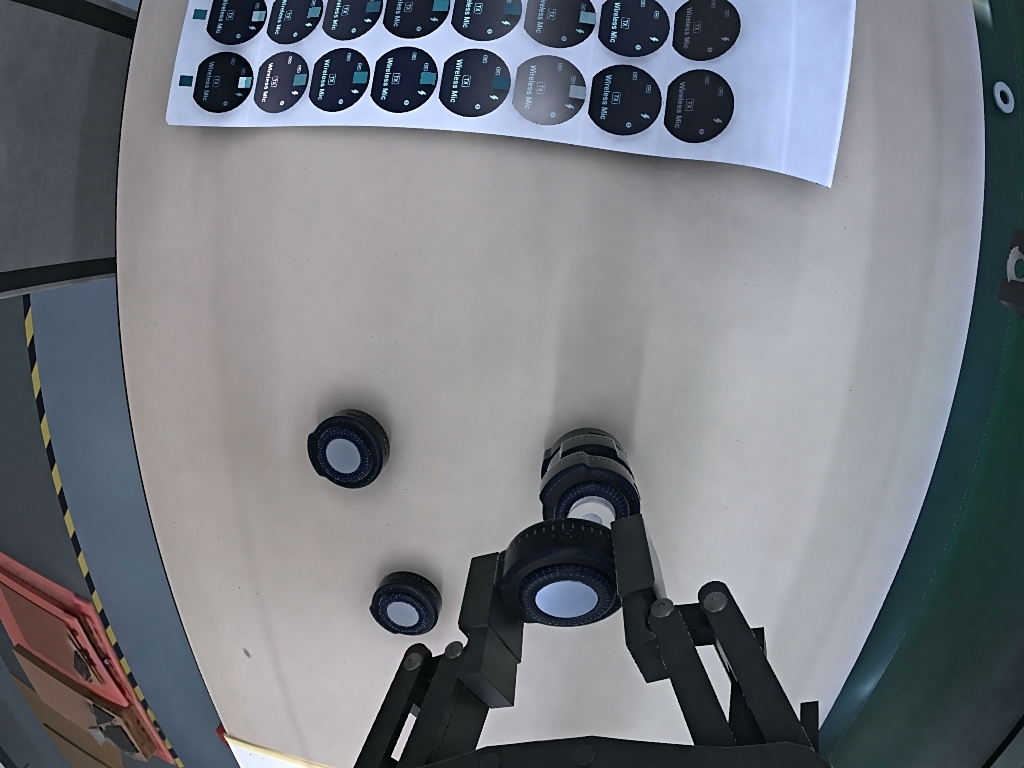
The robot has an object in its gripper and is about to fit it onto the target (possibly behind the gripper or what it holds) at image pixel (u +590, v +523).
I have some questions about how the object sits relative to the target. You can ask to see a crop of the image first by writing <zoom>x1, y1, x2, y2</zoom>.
<zoom>440, 420, 660, 640</zoom>
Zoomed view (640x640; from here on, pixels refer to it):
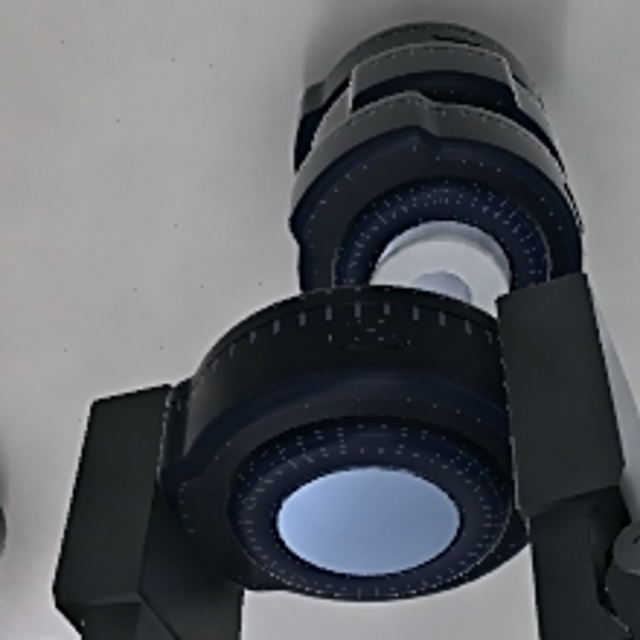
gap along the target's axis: 27.2 mm
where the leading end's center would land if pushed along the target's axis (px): (361, 253)
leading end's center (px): (358, 410)

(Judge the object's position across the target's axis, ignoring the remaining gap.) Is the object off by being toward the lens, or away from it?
Toward the lens, 5.9 mm.

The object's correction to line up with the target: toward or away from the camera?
Away
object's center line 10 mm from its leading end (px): (357, 505)

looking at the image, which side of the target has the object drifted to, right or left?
left

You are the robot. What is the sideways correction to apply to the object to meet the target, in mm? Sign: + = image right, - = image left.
+7.4 mm
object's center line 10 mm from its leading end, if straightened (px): (356, 483)
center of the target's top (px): (438, 301)

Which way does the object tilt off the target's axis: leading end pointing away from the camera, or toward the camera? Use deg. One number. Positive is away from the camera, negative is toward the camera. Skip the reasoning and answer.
-14
